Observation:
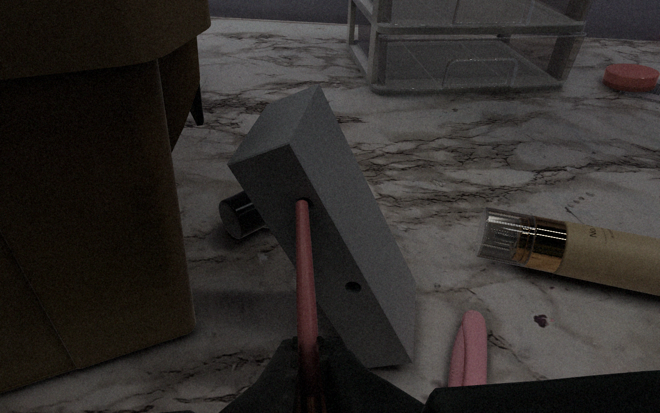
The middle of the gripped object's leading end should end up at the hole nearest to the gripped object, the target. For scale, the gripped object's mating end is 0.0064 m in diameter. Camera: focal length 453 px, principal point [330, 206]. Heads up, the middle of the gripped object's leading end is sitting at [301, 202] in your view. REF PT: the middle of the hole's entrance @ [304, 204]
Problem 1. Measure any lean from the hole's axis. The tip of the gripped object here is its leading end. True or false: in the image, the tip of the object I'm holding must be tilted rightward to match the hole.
True
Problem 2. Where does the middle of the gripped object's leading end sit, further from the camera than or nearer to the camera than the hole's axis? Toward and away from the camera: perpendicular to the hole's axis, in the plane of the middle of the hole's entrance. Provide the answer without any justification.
Nearer
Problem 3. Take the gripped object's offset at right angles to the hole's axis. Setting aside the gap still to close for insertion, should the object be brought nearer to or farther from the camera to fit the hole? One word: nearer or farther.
farther
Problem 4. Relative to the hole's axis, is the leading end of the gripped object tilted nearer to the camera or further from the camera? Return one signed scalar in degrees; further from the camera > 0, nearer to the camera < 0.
-16
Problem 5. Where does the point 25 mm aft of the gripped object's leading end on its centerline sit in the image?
[304, 263]
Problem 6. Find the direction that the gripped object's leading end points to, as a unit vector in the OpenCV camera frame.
[-0.07, -0.85, 0.53]
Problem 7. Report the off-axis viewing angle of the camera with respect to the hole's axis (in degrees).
39
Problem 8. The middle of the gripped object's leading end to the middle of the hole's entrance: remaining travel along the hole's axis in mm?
3 mm
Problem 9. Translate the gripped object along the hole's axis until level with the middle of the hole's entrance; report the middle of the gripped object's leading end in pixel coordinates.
[303, 197]
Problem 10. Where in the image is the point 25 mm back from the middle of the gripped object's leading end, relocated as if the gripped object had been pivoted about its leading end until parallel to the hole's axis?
[284, 246]
